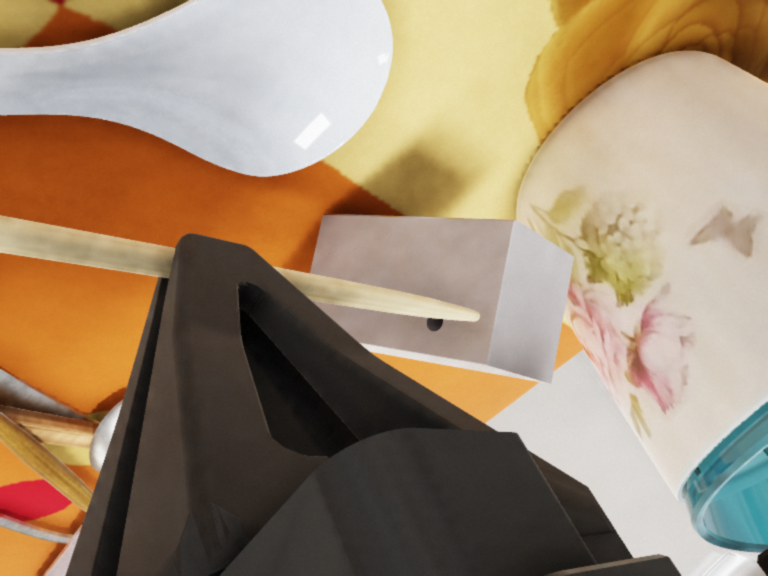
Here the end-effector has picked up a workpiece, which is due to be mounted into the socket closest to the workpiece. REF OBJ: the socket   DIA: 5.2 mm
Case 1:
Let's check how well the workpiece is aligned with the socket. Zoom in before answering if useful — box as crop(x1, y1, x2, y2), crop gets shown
crop(370, 240, 570, 440)
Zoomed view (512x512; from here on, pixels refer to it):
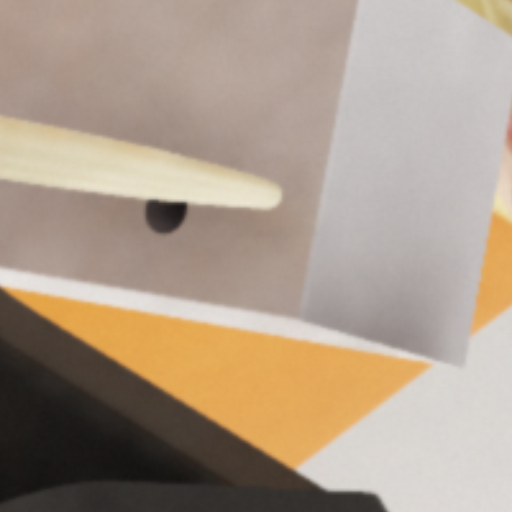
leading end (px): (274, 195)
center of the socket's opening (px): (165, 209)
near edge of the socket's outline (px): (185, 216)
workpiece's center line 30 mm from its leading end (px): (60, 159)
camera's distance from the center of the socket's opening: 20.2 cm
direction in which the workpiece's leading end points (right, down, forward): [0.71, 0.13, 0.69]
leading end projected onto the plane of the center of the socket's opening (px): (288, 201)
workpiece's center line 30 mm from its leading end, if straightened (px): (102, 128)
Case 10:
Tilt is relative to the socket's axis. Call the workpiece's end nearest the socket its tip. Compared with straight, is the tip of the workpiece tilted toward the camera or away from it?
The tip is tilted 7° toward the camera.
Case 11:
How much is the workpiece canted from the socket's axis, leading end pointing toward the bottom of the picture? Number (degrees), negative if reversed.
-7
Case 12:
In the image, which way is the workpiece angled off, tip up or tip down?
Tip up
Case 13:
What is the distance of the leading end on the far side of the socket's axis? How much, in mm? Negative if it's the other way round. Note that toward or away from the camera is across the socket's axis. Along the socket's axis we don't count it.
-13.7
